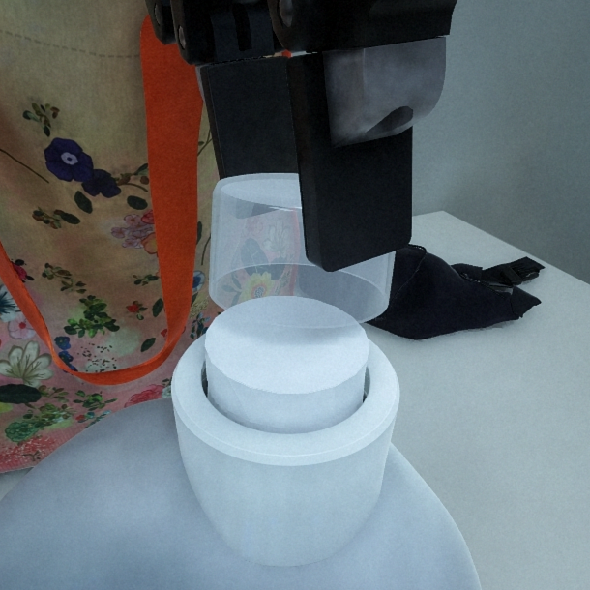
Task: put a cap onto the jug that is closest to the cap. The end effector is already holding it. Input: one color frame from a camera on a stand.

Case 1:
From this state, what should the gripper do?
Tilt the cap's rear end 11° toward the camera, pivoting on its bottom. Shift the cap 2.2 mm left and 12.1 mm toward the camera. Then slide it straight on.
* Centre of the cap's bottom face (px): x=298, y=291
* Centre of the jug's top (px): x=287, y=337
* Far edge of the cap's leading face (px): x=299, y=264
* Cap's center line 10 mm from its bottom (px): x=301, y=254
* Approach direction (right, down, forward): [-0.04, 0.83, 0.56]
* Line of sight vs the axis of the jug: 54°
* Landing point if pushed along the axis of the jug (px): x=297, y=310
